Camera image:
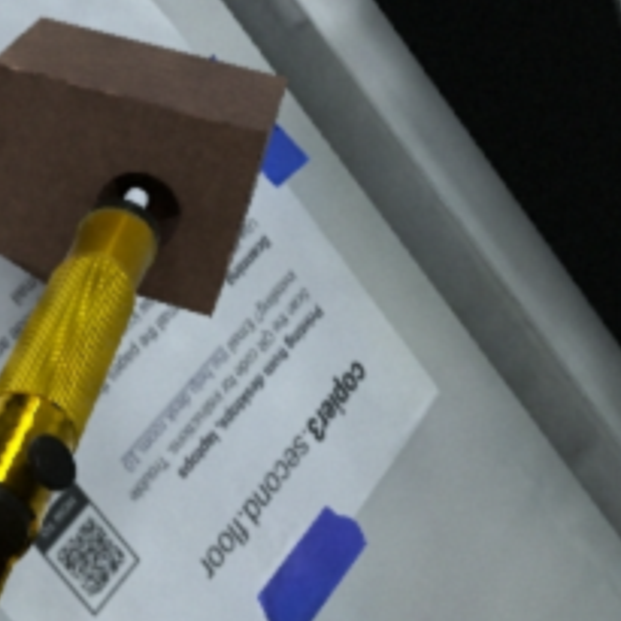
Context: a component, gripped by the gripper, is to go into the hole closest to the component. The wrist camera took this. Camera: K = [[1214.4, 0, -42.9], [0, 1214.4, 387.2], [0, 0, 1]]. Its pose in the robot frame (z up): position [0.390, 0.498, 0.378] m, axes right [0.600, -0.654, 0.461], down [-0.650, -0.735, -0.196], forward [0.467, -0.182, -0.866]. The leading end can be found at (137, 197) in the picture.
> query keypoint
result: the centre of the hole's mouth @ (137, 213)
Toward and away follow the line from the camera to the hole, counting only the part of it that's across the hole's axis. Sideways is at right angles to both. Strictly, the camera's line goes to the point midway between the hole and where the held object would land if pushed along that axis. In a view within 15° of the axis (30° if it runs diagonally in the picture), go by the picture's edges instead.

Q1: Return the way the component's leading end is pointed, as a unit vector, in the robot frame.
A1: [0.93, 0.08, -0.37]
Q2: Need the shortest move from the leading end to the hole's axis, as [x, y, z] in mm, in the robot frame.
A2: [-3.1, -5.2, -6.2]
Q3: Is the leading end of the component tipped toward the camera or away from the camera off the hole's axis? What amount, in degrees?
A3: Toward, 6 deg
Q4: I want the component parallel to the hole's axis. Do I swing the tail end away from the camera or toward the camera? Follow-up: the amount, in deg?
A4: Toward, 6 deg
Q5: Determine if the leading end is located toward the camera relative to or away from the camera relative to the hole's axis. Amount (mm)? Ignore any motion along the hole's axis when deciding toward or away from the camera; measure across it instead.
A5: Toward, 8.5 mm
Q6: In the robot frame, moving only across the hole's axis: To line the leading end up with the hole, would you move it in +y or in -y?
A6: -y
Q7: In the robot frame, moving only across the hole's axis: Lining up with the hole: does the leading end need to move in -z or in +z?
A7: -z
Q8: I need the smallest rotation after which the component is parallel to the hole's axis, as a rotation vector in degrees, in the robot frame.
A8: [-2, 5, -4]
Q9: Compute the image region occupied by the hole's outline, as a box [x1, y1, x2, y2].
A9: [95, 172, 180, 253]
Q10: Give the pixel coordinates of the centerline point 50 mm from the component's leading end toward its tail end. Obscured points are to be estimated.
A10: (86, 304)
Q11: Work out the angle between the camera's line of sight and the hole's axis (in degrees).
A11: 25 deg
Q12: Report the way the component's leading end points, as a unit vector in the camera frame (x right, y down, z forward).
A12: [0.33, -0.59, 0.74]
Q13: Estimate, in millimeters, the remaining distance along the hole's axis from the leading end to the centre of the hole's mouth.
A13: 9.8 mm
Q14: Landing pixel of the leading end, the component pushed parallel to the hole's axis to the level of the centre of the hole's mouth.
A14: (145, 183)
